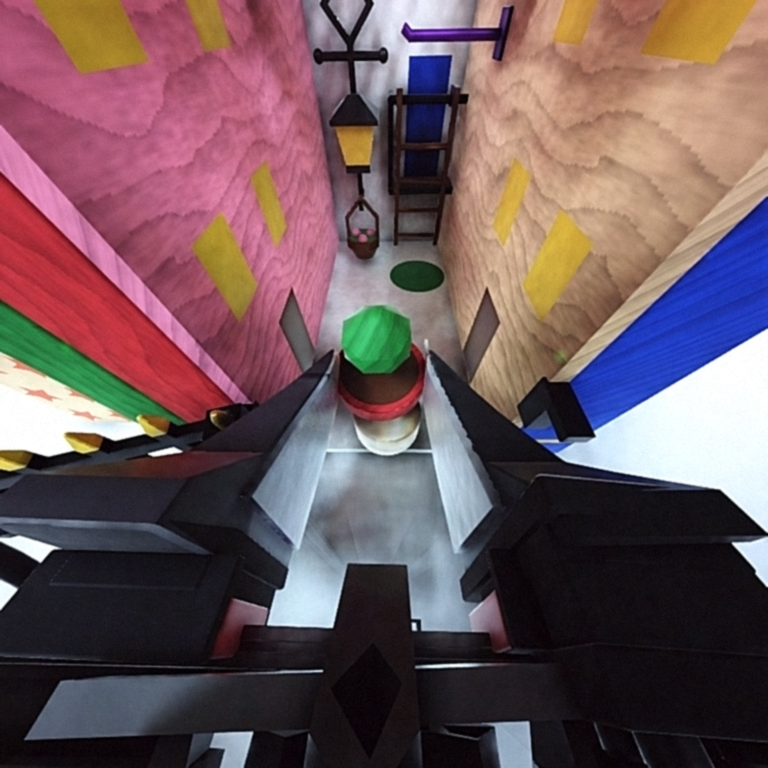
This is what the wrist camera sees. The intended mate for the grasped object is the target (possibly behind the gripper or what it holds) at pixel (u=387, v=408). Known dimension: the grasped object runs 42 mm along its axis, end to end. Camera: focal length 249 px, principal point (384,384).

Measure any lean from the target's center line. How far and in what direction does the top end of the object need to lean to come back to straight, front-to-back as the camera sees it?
7° away from the camera
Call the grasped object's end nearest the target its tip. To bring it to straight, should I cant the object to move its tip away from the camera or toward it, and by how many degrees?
Tip toward the camera, 7°
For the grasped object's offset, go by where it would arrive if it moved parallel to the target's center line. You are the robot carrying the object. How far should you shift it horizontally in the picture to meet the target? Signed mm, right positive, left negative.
+2.6 mm
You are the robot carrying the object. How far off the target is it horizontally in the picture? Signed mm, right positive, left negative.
-2.6 mm
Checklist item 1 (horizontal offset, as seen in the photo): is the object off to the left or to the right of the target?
Left
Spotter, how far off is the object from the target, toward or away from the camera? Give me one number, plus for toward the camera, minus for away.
-11.5 mm
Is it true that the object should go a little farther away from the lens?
No
